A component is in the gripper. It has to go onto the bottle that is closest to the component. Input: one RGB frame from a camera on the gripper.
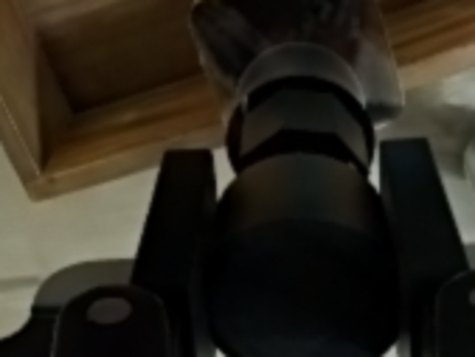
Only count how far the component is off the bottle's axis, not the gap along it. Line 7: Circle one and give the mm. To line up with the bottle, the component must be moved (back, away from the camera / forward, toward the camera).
Forward, toward the camera, 1.6 mm

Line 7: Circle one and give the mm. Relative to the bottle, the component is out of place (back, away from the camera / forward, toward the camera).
Back, away from the camera, 1.6 mm
